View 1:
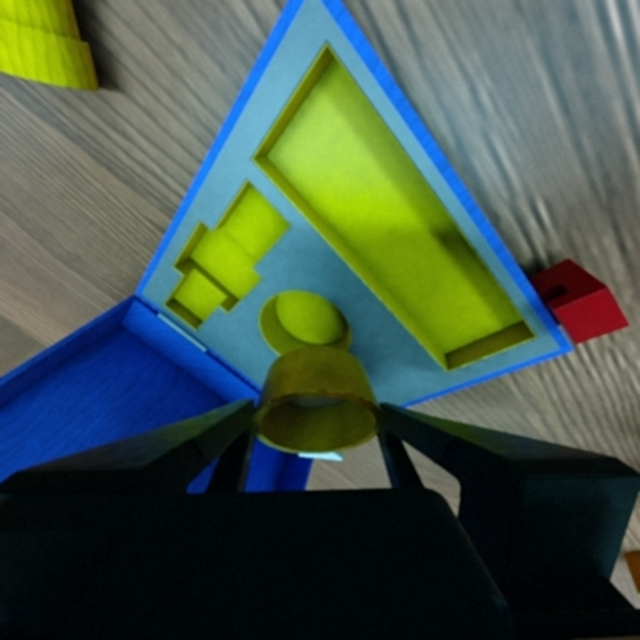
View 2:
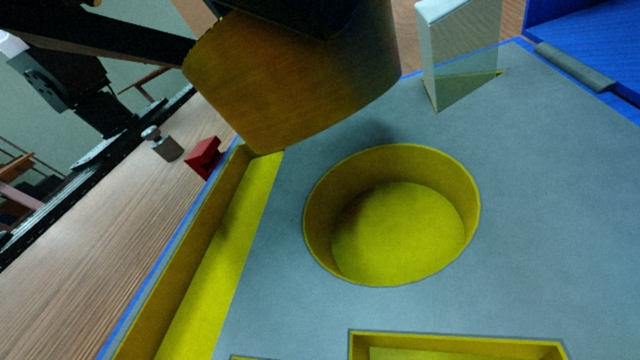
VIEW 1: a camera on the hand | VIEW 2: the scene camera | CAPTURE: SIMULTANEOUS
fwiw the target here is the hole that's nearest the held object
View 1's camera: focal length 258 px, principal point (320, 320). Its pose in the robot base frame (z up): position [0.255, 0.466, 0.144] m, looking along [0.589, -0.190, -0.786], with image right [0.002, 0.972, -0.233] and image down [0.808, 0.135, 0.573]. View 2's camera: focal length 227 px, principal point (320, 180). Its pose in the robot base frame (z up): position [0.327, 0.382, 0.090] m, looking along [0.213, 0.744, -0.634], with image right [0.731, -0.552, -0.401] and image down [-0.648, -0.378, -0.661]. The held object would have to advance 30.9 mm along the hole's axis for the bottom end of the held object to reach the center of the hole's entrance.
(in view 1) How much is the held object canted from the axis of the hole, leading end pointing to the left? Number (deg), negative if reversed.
16
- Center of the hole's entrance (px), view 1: (303, 333)
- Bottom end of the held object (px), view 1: (316, 378)
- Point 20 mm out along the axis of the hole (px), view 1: (293, 355)
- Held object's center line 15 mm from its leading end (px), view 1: (317, 405)
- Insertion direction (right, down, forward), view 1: [0.23, -0.57, 0.79]
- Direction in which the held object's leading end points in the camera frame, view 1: [-0.03, -0.67, 0.75]
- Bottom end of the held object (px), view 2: (323, 112)
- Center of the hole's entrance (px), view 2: (377, 198)
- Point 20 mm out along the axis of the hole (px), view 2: (360, 156)
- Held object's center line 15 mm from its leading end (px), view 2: (299, 65)
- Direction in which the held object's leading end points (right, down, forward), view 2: [0.46, 0.80, 0.39]
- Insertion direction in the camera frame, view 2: [0.40, 0.66, 0.63]
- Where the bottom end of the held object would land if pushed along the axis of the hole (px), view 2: (353, 176)
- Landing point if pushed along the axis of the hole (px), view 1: (328, 340)
